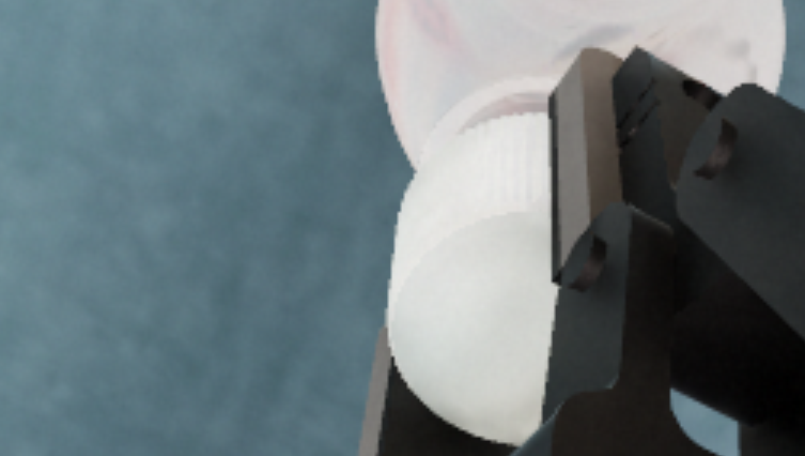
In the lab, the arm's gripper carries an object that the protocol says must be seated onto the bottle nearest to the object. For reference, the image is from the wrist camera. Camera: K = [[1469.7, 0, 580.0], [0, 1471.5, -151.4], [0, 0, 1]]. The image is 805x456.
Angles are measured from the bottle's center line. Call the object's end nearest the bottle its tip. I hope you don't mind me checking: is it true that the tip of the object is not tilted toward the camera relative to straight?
No
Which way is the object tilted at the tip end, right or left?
Left
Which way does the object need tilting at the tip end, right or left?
Right
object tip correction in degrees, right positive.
7
